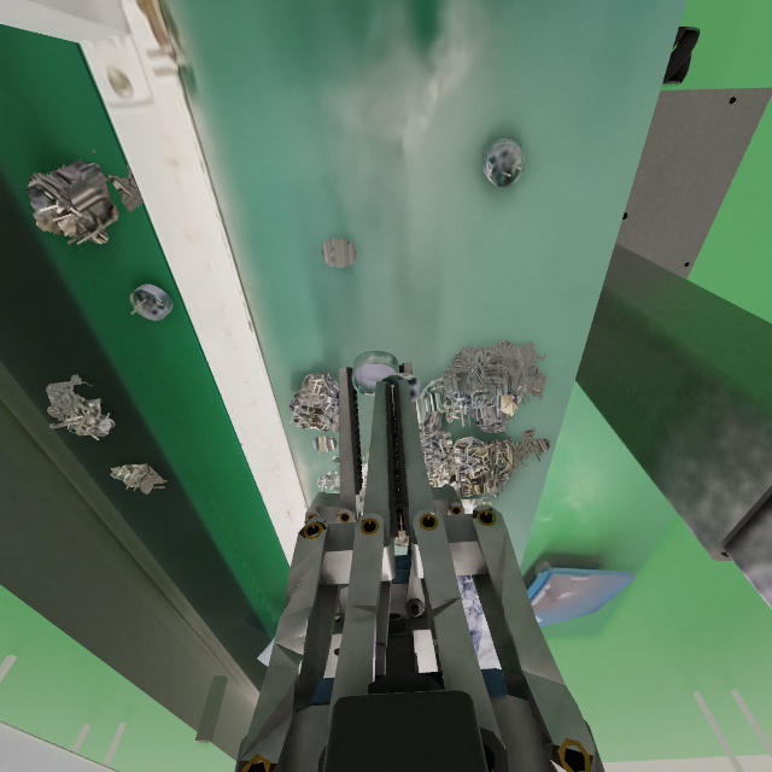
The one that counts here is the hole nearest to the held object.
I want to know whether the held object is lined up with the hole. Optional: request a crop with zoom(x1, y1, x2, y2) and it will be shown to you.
zoom(340, 320, 480, 460)
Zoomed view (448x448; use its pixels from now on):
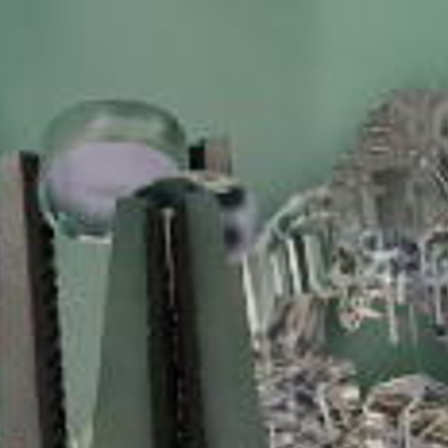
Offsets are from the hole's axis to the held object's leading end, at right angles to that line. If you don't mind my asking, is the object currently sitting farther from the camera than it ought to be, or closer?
farther
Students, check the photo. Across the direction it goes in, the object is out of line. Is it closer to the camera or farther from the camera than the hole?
Farther
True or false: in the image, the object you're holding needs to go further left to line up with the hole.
True
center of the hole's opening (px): [114, 192]
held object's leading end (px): [190, 220]
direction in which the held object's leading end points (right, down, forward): [-0.02, -0.57, 0.82]
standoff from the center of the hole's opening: 7 mm
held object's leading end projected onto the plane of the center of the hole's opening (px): [188, 197]
